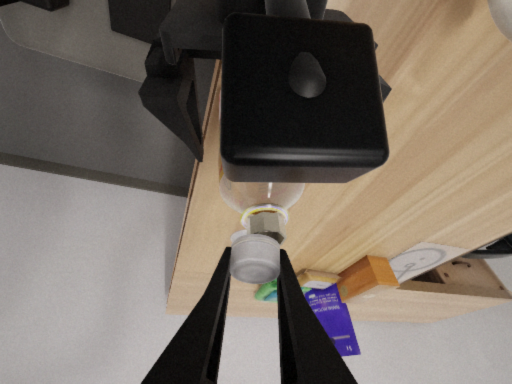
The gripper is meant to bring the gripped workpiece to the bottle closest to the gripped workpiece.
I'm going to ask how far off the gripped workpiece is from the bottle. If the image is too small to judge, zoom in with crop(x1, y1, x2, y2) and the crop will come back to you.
crop(200, 190, 310, 300)
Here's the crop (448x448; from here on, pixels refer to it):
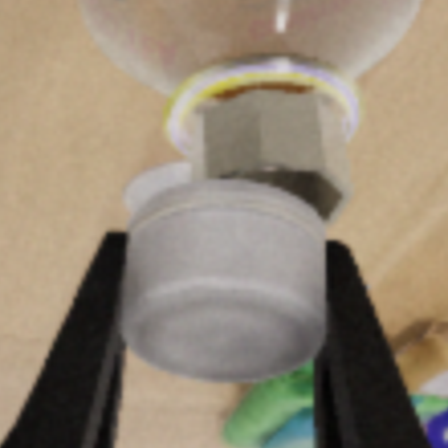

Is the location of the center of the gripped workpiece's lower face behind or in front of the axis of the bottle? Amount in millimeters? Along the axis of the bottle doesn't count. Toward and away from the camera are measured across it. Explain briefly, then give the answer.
Leading end at [226, 238], bottle at [272, 204]
Gap along the axis ≈ 2.7 mm
Pushed straight on, it lands at [225, 222]
Its miss has a component of 14.3 px away from the viewer
Scale that way ≈ 3.34 px/mm
Offset = 14.3 / 3.34 = 4.3 mm
So: 4.3 mm behind

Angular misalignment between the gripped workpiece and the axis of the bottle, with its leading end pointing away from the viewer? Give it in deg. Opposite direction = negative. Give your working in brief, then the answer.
Leading end at [226, 238]
10 mm back along its center line: [224, 300]
If it were straight, that would be at [229, 302]
The difference has a component of 2.4 px toward the viewer
At about 3.03 px/mm, that's 2.4 / 3.03 = 0.8 mm
Its tail end leans asin(0.8 / 10) = 5° that way, so its leading end points away from the viewer
So: 5

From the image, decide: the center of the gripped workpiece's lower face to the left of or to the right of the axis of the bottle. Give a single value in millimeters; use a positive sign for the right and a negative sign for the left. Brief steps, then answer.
Leading end at [226, 238], bottle at [272, 204]
Gap along the axis ≈ 2.7 mm
Pushed straight on, it lands at [225, 222]
Its miss has a component of 48.1 px to the left
Scale that way ≈ 6.71 px/mm
Offset = 48.1 / 6.71 = 7.2 mm
So: -7.2

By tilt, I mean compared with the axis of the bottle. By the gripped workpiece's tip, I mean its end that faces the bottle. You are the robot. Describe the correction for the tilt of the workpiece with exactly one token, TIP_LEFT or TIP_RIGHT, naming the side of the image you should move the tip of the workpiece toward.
TIP_LEFT
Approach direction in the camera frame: [-0.05, -0.74, 0.67]
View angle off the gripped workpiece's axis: 58°
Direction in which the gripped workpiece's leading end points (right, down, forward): [0.03, -0.69, 0.72]
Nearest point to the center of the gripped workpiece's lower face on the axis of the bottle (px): [273, 220]
